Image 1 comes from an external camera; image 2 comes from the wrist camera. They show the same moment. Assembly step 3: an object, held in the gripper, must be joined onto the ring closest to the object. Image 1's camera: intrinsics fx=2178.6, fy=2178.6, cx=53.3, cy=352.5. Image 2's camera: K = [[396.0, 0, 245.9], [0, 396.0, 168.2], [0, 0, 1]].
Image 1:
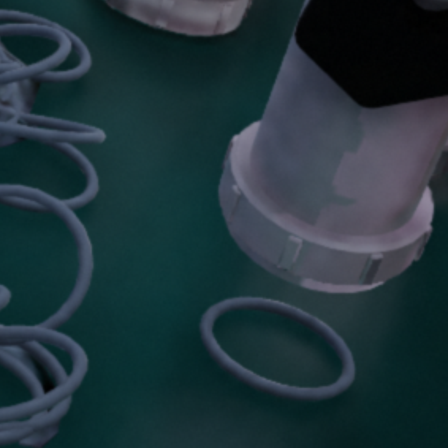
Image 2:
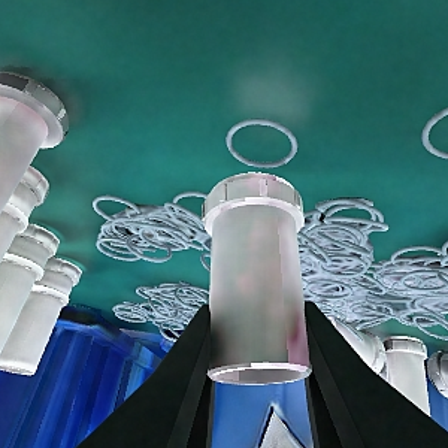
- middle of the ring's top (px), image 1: (279, 343)
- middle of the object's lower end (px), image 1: (311, 232)
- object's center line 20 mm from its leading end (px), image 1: (355, 124)
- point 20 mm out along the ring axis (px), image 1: (324, 232)
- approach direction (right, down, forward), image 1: [-0.27, 0.79, 0.55]
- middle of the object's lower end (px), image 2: (252, 196)
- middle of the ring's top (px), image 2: (260, 146)
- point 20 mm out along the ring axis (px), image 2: (253, 195)
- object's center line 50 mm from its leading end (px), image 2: (259, 374)
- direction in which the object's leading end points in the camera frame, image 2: [-0.02, -0.80, 0.60]
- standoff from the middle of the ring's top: 19.1 mm
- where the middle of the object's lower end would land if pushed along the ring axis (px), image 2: (260, 149)
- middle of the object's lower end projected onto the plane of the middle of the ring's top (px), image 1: (268, 338)
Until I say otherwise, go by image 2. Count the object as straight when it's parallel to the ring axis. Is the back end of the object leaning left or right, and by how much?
Right, 9°
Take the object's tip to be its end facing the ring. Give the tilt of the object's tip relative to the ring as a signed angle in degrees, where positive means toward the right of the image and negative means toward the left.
-9°
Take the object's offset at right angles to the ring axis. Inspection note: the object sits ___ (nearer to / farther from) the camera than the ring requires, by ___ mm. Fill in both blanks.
Farther from, 1.7 mm
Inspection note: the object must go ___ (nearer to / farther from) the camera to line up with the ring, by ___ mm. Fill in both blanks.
Nearer to, 1.7 mm
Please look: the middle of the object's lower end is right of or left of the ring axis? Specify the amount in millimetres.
left, 0.2 mm
